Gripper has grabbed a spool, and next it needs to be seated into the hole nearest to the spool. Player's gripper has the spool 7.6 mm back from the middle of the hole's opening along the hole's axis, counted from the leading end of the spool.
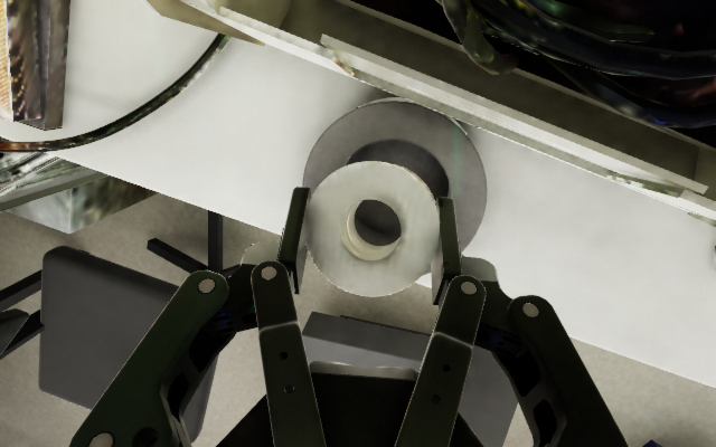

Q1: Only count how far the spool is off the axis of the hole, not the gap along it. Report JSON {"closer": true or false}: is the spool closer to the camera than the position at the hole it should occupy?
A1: {"closer": false}

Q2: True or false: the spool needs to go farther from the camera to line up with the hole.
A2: False

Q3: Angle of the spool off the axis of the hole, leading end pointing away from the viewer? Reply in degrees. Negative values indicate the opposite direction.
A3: 12

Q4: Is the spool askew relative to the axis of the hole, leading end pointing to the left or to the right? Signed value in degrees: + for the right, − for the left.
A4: 4

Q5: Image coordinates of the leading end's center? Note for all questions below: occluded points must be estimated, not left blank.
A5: [379, 220]

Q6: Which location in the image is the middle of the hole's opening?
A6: [391, 196]

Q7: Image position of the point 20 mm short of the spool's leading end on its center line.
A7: [373, 226]

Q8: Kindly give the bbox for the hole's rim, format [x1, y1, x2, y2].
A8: [335, 138, 450, 249]

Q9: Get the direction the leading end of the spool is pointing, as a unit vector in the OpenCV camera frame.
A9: [0.16, -0.12, 0.98]

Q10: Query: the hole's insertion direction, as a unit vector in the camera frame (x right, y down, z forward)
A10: [0.15, -0.33, 0.93]

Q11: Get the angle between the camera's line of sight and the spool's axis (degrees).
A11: 9

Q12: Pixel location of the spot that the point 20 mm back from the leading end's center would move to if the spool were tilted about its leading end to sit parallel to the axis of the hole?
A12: [374, 236]

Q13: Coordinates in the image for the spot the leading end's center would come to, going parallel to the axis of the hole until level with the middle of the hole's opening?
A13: [381, 215]
